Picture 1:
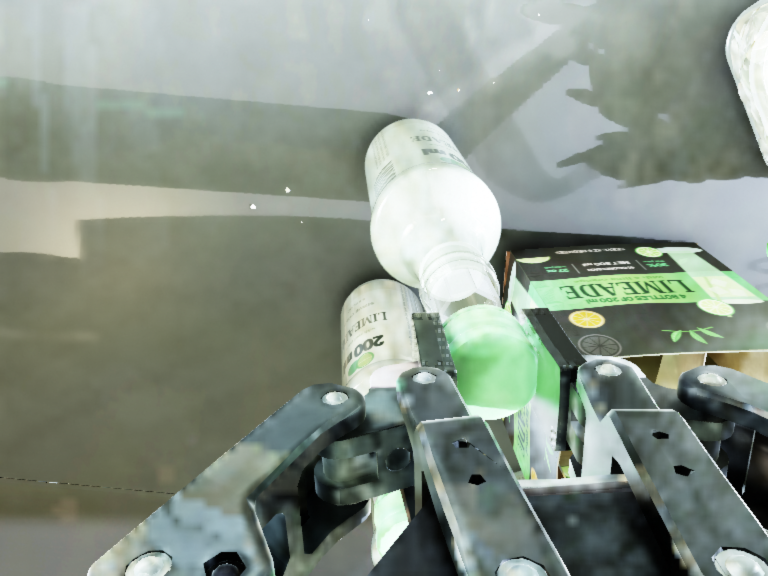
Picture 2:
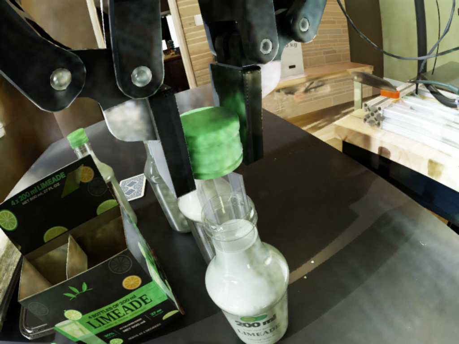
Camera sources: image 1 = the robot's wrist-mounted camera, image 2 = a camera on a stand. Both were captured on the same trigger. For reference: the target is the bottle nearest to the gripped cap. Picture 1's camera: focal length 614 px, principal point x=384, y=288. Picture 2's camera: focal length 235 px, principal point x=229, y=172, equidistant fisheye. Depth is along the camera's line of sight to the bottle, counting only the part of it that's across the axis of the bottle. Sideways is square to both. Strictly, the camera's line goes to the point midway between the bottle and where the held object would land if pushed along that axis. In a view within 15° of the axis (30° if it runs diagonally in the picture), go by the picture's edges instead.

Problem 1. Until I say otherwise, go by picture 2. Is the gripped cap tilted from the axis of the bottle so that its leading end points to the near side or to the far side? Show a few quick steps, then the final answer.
If it were straight, the gripped cap would be seen about 62° from end-on
It's seen about 58° from end-on
Its back end leans 62 - 58 = 4° to the near side, so its leading end points to the far side
Answer: far side

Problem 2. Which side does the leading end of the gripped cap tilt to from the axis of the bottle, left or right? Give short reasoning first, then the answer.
Leading end at x=210, y=160
10 mm back along its center line: x=205, y=137
If it were straight, that would be at x=203, y=136
The difference has a component of 1.8 px right
At about 2.75 px/mm, that's 1.8 / 2.75 = 0.7 mm
Its back end leans asin(0.7 / 10) = 4° that way, so its leading end points left
Answer: left

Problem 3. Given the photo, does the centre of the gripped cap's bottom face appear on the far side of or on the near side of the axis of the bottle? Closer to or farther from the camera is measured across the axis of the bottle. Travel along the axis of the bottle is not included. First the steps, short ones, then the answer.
Picture 2: leading end at x=210, y=160, bottle at x=220, y=184
Picture 1: leading end at x=479, y=345, bottle at x=470, y=319
Let g be the gap along the axis, d the offset away from picture 2's camera, and s the offset to the right in picture 2
s ≈ -0.9 mm
In picture 2 it looks 10.1 mm out along the axis: 0.83 g + 0.56 d = 10.1
In picture 1 it looks -0.4 mm across the axis (right is positive): -0.65 d - 0.76 s = -0.4
Solving: g = 11.0 mm, d = 1.7 mm
Answer: far side

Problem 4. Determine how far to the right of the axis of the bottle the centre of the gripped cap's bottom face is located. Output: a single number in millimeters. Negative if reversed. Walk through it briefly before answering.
Leading end at x=210, y=160, bottle at x=220, y=184
Gap along the axis ≈ 11.1 mm
Pushed straight on, it lands at x=217, y=183
Its miss has a component of 2.2 px left
Scale that way ≈ 2.46 px/mm
Offset = 2.2 / 2.46 = 0.9 mm
Answer: -0.9
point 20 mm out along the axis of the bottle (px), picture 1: x=485, y=358
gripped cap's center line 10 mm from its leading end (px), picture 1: x=486, y=364
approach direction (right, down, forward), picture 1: [-0.07, -0.46, 0.88]
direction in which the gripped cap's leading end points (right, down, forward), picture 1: [-0.04, -0.38, 0.92]
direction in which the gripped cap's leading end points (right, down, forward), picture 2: [0.13, 0.80, 0.58]
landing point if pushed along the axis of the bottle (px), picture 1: x=471, y=324
